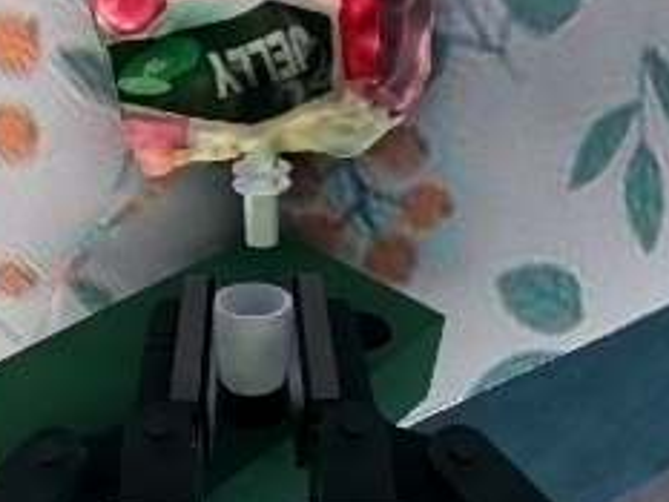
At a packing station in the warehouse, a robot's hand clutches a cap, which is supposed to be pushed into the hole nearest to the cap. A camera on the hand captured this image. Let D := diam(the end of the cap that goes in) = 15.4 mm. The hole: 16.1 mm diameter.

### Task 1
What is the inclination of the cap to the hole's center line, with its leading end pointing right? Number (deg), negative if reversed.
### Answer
+1
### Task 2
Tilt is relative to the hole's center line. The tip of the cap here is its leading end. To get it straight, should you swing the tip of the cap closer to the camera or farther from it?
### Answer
farther
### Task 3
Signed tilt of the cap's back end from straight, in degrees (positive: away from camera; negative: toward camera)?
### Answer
+8°
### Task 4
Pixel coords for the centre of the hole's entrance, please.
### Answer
(253, 403)
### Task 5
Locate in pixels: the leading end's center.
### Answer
(252, 379)
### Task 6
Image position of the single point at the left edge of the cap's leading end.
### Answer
(219, 379)
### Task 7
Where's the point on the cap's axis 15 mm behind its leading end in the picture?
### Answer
(252, 320)
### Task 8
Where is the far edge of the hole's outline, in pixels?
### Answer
(253, 380)
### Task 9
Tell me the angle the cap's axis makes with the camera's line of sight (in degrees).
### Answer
55
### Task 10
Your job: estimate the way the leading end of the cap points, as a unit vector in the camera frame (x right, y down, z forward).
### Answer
[-0.02, 0.89, 0.45]
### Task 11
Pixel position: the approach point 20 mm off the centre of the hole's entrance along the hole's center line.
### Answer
(253, 337)
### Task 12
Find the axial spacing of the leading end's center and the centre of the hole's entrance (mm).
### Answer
10
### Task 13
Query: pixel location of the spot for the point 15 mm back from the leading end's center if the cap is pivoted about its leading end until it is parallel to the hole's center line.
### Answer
(252, 326)
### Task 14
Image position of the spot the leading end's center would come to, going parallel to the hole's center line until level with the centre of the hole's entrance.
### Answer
(252, 409)
